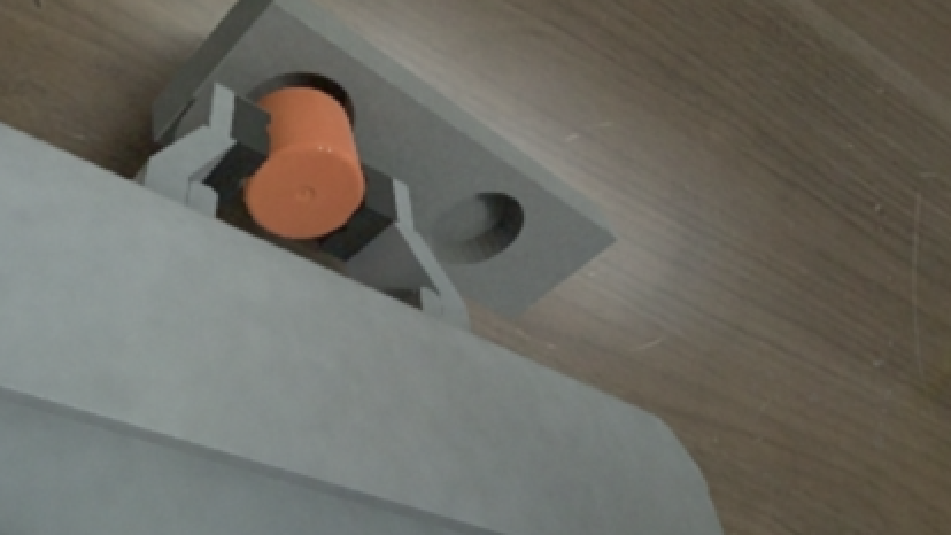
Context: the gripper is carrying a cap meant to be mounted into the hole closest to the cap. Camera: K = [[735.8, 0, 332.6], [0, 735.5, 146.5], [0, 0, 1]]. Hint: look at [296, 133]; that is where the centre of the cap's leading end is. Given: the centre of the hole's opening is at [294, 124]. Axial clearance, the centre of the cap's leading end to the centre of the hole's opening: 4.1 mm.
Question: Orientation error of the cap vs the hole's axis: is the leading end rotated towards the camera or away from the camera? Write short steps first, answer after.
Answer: If it were straight, the cap would be seen about 39° from end-on
It's seen about 34° from end-on
Its tail end leans 39 - 34 = 5° towards the camera, so its leading end points away from the camera
=> away
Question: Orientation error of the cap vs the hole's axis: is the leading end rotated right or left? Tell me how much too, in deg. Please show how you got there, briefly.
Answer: Leading end at [296, 133]
20 mm back along its center line: [303, 183]
If it were straight, that would be at [309, 187]
The difference has a component of 4.9 px left
At about 4.47 px/mm, that's 4.9 / 4.47 = 1.1 mm
Its tail end leans asin(1.1 / 20) = 3° that way, so its leading end points right
=> right, 3°
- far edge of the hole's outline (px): [306, 169]
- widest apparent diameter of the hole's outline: 123 px
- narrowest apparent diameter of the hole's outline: 97 px
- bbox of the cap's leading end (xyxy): [241, 86, 349, 176]
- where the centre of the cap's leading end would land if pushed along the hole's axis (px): [293, 123]
